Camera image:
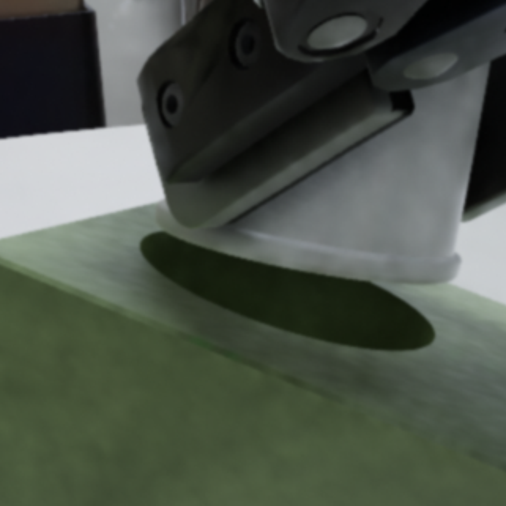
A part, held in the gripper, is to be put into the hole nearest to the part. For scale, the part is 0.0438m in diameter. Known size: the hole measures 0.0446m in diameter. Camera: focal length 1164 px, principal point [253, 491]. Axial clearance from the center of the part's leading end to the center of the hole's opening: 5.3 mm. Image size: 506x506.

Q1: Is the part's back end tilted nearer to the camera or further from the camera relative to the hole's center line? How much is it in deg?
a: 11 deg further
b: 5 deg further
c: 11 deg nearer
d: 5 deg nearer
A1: b
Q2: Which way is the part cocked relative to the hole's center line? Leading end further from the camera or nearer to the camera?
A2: nearer
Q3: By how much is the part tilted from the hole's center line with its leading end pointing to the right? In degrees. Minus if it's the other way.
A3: 6
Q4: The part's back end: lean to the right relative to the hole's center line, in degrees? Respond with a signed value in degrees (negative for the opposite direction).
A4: -6
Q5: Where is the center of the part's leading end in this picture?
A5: [304, 252]
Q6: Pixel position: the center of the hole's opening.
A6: [289, 286]
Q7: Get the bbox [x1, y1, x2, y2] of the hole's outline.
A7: [140, 230, 434, 350]
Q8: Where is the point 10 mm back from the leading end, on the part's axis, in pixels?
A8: [319, 182]
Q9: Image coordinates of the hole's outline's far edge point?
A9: [299, 253]
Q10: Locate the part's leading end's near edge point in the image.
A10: [296, 275]
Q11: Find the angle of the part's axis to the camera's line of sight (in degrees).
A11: 82
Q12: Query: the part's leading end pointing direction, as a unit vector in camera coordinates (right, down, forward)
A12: [-0.19, 0.92, 0.33]
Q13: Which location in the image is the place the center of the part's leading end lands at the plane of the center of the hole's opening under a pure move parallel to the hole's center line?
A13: [293, 287]
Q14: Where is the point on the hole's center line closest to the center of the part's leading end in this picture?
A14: [300, 251]
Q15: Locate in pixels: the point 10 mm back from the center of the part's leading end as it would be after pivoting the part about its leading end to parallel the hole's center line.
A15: [326, 184]
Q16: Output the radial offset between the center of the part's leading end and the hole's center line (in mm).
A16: 1
